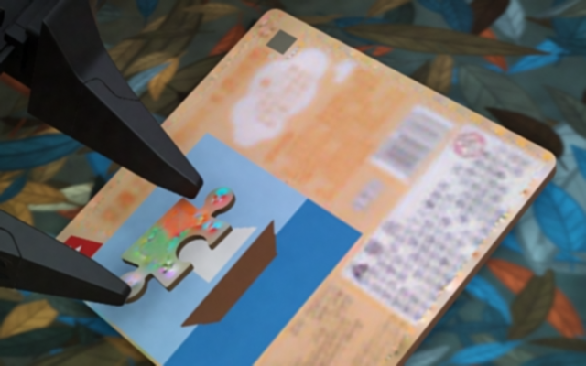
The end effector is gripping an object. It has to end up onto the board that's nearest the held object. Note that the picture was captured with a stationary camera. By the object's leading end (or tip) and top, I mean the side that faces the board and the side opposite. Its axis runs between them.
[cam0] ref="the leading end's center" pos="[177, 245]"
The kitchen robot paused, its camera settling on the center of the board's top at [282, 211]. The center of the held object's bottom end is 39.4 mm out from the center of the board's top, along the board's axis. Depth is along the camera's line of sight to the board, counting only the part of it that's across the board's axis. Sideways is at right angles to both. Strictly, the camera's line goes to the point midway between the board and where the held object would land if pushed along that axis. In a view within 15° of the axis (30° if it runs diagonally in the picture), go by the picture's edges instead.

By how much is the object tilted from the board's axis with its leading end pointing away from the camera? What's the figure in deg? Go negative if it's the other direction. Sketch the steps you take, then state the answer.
Leading end at [177, 245]
10 mm back along its center line: [164, 226]
If it were straight, that would be at [165, 232]
The difference has a component of 5.4 px away from the camera
At about 2.46 px/mm, that's 5.4 / 2.46 = 2.2 mm
Its top leans asin(2.2 / 10) = 13° that way, so its leading end points toward the camera
Answer: -13

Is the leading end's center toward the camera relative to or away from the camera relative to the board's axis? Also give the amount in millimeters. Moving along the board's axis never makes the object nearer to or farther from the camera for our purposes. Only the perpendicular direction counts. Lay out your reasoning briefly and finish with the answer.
Leading end at [177, 245], board at [282, 211]
Gap along the axis ≈ 39.4 mm
Pushed straight on, it lands at [218, 293]
Its miss has a component of 27.9 px toward the camera
Scale that way ≈ 2.26 px/mm
Offset = 27.9 / 2.26 = 12.3 mm
Answer: 12.3 mm toward

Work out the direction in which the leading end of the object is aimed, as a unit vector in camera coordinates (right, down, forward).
[0.33, 0.66, 0.67]

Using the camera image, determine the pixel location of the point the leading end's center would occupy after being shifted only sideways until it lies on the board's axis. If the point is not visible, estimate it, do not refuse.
[249, 157]
